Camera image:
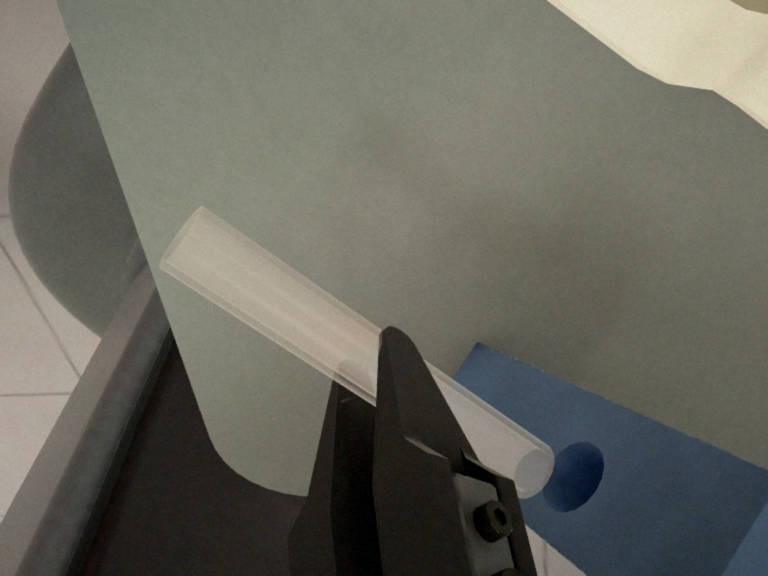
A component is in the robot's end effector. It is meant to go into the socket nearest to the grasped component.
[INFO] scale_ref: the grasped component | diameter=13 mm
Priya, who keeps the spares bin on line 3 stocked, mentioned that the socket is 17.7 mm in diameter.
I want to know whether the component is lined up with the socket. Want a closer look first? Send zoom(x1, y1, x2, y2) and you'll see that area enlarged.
zoom(440, 336, 680, 576)
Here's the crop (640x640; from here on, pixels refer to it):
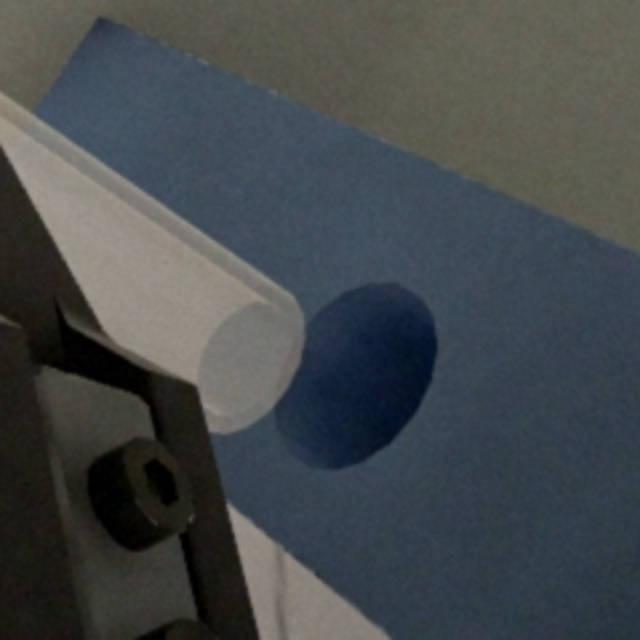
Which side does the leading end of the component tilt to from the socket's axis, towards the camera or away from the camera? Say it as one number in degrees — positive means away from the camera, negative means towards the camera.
0
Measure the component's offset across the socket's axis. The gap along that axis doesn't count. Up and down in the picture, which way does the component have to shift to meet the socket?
Up
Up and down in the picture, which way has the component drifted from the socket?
Down
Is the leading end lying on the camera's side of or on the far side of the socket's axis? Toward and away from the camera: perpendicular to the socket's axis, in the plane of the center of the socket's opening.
Camera's side
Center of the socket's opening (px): (353, 373)
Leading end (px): (242, 358)
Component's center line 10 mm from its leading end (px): (156, 300)
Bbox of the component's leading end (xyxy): [183, 286, 305, 433]
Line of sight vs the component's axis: 52 degrees
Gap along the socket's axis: 15.0 mm
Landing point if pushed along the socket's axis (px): (365, 443)
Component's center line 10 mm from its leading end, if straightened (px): (156, 298)
